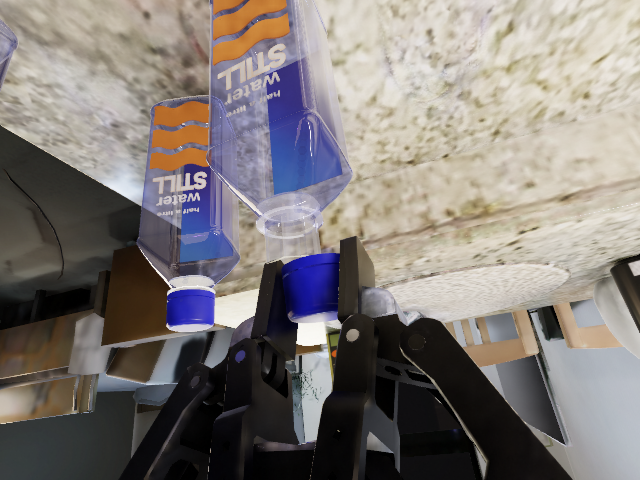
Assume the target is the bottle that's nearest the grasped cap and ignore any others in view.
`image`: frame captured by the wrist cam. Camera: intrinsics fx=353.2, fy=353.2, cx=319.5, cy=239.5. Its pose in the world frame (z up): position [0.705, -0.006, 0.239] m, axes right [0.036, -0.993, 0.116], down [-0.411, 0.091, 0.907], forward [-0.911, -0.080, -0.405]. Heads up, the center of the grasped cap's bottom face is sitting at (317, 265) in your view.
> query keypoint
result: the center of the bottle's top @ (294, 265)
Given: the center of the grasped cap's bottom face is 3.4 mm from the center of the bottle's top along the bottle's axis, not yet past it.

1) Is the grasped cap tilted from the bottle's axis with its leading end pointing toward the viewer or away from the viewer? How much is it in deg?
toward, 3°

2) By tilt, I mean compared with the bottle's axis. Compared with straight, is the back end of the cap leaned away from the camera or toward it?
Away from the camera

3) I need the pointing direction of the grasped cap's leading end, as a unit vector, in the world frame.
[0.05, 0.03, -1.00]

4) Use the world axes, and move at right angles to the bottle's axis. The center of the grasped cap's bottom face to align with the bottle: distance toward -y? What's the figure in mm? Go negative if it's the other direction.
-10.1

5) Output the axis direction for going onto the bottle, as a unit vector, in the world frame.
[0.00, 0.00, -1.00]

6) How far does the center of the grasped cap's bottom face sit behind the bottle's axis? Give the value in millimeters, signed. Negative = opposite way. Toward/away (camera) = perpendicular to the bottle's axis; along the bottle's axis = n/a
-6.2

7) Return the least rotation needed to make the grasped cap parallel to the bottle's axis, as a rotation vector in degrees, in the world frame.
[-2, 3, 0]

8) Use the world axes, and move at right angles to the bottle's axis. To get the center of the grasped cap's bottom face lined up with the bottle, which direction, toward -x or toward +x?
-x
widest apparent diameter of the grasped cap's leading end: 73 px
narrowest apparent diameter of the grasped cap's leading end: 21 px
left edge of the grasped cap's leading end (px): (281, 270)
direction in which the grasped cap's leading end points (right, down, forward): [-0.14, -0.92, 0.35]
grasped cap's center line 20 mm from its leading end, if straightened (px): (323, 311)
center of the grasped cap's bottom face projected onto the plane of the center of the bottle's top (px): (316, 258)
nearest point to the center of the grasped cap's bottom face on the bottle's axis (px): (294, 272)
